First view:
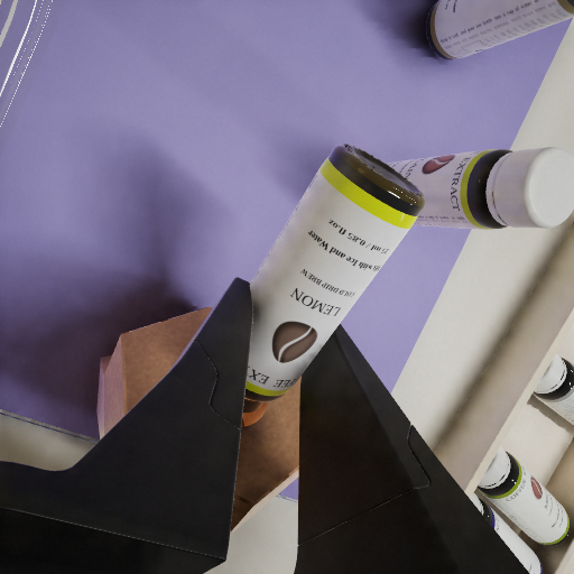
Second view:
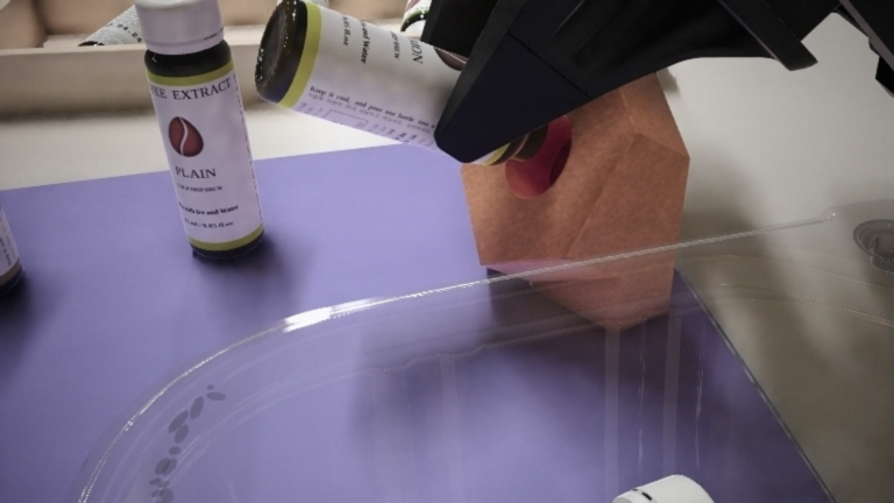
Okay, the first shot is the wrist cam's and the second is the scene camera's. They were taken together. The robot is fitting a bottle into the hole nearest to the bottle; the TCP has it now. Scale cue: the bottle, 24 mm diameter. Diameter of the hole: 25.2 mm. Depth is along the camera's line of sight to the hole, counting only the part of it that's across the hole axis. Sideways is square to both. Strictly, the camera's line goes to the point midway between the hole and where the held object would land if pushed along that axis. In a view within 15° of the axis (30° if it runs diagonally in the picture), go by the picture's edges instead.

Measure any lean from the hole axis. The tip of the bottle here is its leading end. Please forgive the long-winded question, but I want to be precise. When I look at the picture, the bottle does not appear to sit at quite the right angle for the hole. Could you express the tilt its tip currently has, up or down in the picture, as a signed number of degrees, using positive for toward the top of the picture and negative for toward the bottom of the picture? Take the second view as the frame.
+5.1°
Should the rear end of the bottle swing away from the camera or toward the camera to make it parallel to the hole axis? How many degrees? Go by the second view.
toward, 5.4°
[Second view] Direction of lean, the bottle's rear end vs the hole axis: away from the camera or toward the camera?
away
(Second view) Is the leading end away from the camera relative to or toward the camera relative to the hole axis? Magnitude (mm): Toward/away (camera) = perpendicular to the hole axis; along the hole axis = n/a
toward, 1 mm
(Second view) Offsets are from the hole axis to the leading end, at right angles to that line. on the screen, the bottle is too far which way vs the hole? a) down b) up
b
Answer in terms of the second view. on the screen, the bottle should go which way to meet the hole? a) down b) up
a
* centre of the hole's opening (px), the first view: (227, 388)
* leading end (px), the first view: (236, 389)
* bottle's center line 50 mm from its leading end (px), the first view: (333, 244)
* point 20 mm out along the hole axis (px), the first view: (257, 343)
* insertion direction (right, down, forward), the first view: [-0.45, 0.71, 0.54]
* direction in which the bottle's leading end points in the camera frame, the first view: [-0.49, 0.76, 0.42]
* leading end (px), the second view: (530, 131)
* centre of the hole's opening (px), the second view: (537, 153)
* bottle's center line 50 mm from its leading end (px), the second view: (353, 74)
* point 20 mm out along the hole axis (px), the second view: (478, 128)
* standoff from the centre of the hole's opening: 6 mm
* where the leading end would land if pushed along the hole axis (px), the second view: (547, 138)
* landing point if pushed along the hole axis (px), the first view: (228, 402)
